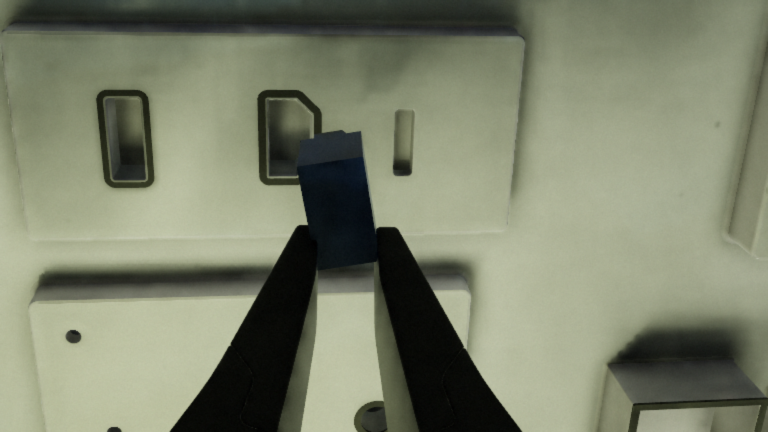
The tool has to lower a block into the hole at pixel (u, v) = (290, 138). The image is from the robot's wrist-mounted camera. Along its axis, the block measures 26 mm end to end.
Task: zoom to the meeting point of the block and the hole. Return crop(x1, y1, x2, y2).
crop(220, 50, 420, 250)
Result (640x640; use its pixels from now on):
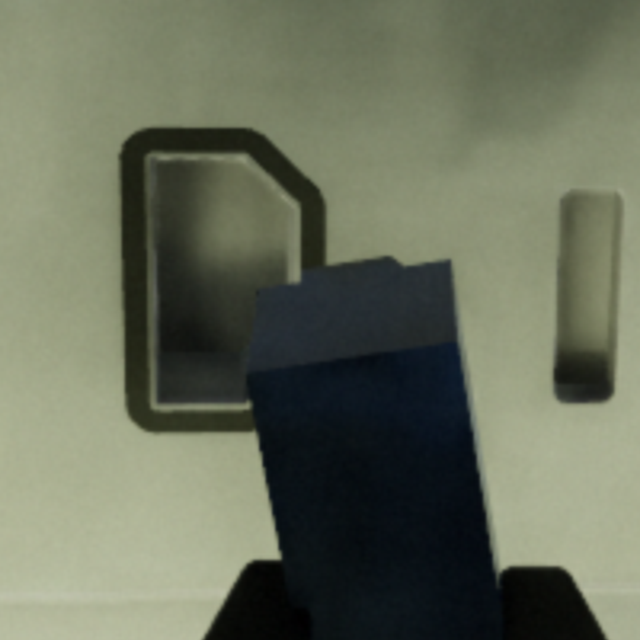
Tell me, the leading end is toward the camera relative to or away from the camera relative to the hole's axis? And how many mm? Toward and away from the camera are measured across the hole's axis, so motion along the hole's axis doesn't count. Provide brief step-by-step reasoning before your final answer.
Leading end at [381, 378], hole at [224, 283]
Gap along the axis ≈ 20.7 mm
Pushed straight in, it lands at [361, 285]
Its miss has a component of 20.2 px away from the camera
Scale that way ≈ 13.09 px/mm
Offset = 20.2 / 13.09 = 1.5 mm
Answer: Away, 1.5 mm
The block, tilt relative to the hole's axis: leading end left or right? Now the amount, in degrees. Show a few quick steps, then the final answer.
Leading end at [381, 378]
20 mm back along its center line: [381, 489]
If it were straight, that would be at [405, 489]
The difference has a component of 23.7 px left
At about 16.78 px/mm, that's 23.7 / 16.78 = 1.4 mm
Its back end leans asin(1.4 / 20) = 4° that way, so its leading end points right
Answer: Right, 4°
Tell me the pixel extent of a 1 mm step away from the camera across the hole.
13.2
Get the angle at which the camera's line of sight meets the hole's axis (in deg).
17°
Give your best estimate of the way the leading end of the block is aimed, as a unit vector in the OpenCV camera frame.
[-0.05, -0.38, 0.92]
